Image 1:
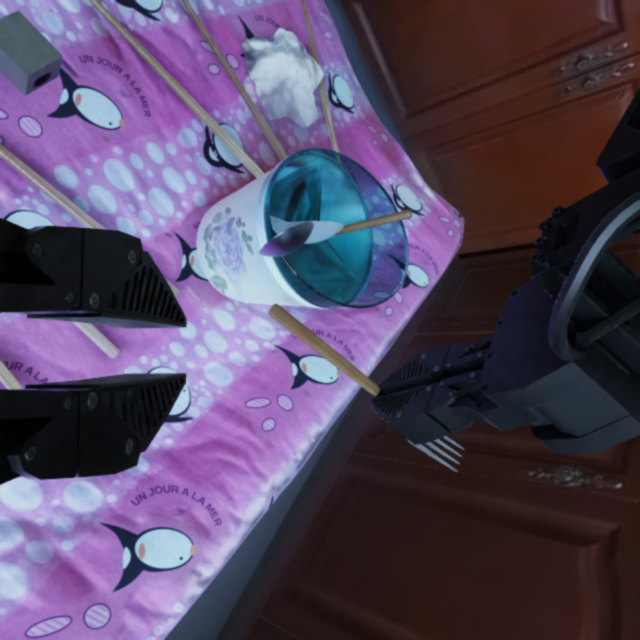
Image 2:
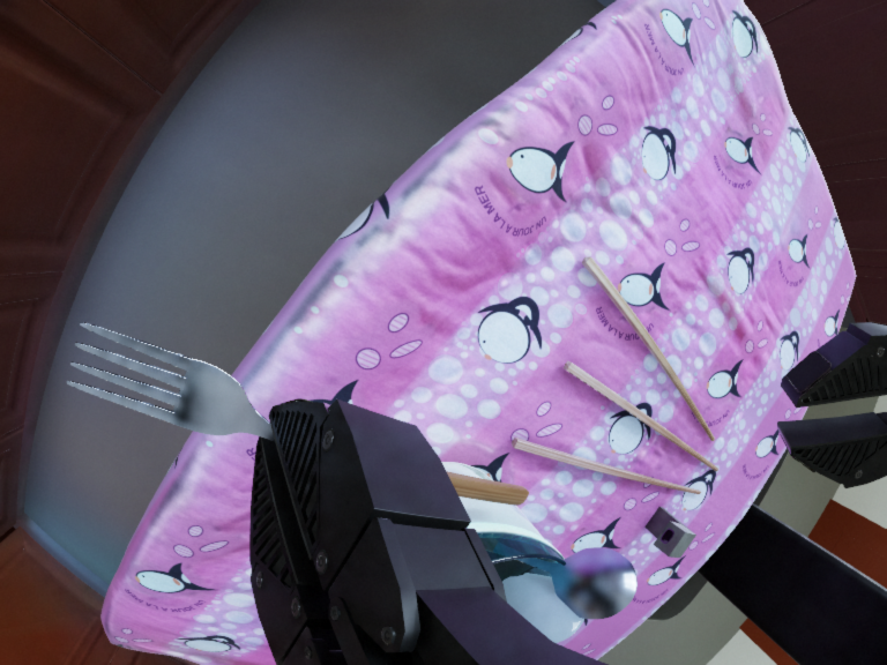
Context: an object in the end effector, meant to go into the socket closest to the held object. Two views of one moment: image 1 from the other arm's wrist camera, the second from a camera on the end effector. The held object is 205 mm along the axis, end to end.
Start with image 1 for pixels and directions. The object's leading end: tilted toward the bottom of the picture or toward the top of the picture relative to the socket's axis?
down

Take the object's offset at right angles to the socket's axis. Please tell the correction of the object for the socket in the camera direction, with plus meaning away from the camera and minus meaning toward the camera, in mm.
+2 mm

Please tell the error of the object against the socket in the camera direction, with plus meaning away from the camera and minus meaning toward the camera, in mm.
-2 mm

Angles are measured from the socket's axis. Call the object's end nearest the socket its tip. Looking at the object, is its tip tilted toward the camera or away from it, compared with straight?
away
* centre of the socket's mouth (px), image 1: (42, 79)
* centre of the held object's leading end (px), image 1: (271, 307)
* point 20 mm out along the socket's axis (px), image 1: (70, 107)
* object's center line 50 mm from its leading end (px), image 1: (322, 348)
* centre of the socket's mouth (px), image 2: (667, 536)
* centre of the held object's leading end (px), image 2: (523, 496)
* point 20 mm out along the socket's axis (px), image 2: (658, 534)
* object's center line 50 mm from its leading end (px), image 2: (454, 483)
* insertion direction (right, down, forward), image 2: [0.78, 0.46, 0.43]
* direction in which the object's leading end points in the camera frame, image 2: [0.75, 0.39, 0.54]
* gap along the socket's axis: 19.8 cm
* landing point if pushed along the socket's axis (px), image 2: (669, 535)
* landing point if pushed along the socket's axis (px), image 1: (41, 78)

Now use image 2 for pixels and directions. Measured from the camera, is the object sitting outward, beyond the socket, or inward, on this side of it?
Inward

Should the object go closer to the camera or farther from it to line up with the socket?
Farther
